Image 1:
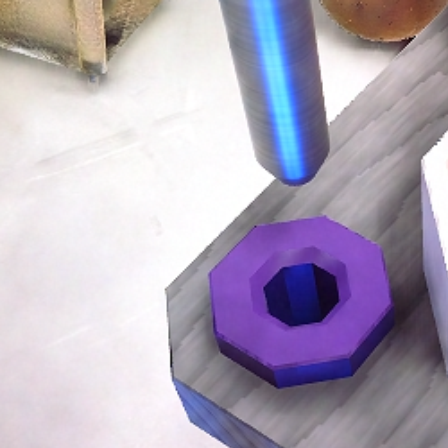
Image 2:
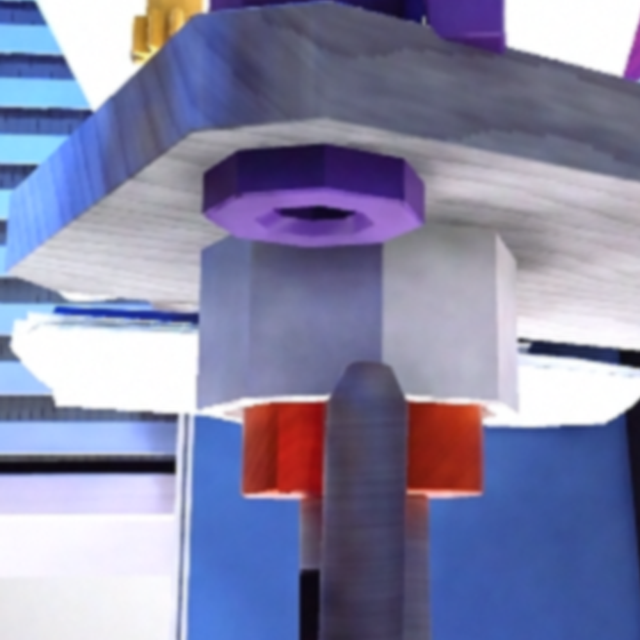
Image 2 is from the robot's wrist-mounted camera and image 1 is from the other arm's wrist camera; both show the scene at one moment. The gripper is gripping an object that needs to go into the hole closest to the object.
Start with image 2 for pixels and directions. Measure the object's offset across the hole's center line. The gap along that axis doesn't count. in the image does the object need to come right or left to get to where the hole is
left
